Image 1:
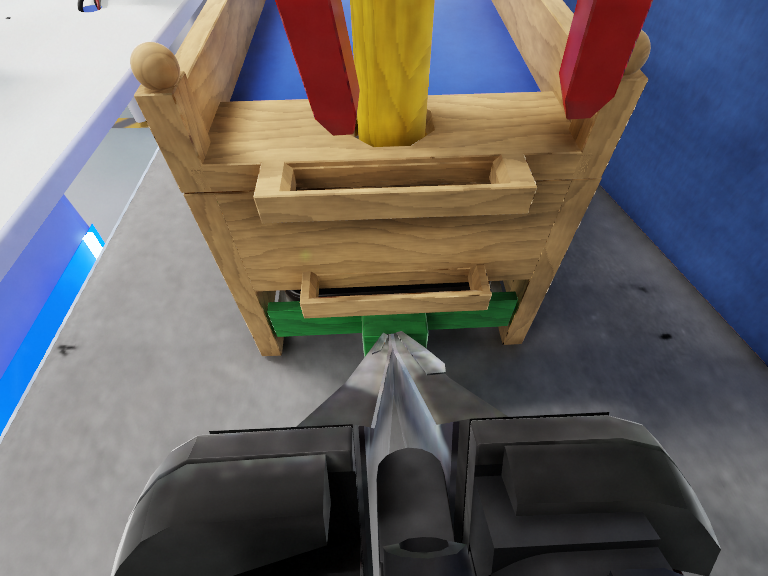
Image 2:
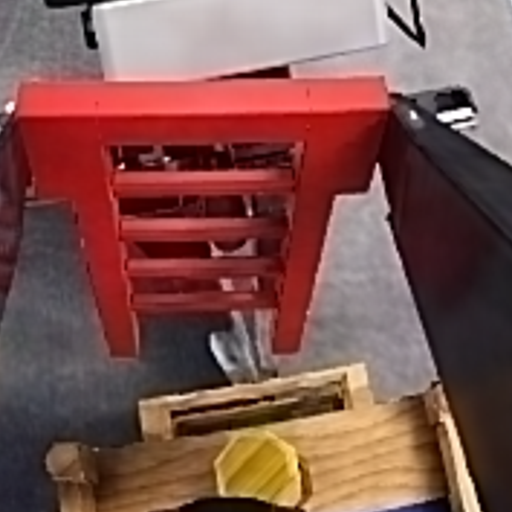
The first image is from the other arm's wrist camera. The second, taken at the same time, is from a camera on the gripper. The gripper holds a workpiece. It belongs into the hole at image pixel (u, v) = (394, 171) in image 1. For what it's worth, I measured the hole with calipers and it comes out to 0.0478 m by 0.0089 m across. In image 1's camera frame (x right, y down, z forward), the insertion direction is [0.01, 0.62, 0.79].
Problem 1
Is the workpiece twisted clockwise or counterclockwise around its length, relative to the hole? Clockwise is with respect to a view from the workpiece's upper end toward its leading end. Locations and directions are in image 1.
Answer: clockwise
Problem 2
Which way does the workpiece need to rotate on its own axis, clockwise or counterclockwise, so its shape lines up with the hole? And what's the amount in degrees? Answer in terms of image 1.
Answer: counterclockwise, 6 degrees
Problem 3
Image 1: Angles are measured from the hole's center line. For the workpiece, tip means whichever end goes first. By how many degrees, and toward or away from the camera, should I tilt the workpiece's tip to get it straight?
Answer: 10 degrees, toward the camera.
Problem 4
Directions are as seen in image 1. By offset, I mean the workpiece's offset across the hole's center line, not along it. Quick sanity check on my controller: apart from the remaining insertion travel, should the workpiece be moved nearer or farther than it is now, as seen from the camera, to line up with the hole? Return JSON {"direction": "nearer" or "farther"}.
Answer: {"direction": "farther"}
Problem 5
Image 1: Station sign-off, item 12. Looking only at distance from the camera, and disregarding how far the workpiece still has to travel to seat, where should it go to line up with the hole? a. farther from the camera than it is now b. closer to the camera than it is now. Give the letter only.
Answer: a
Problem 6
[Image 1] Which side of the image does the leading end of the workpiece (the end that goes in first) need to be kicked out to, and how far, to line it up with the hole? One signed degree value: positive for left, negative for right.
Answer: 6°
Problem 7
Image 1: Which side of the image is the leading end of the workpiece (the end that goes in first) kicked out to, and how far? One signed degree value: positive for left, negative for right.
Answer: -6°
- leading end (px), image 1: (456, 120)
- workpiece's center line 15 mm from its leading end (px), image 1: (458, 32)
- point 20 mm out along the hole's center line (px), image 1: (395, 83)
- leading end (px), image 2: (204, 350)
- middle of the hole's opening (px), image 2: (255, 408)
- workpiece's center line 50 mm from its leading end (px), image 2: (203, 256)
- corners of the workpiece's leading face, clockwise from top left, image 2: (117, 343), (291, 339), (292, 356), (116, 360)
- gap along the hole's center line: 20 mm
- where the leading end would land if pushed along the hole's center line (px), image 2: (212, 365)
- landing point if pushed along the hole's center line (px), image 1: (444, 210)
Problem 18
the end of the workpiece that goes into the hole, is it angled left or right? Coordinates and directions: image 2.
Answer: left
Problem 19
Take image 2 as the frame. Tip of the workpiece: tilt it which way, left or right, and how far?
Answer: 6° to the right
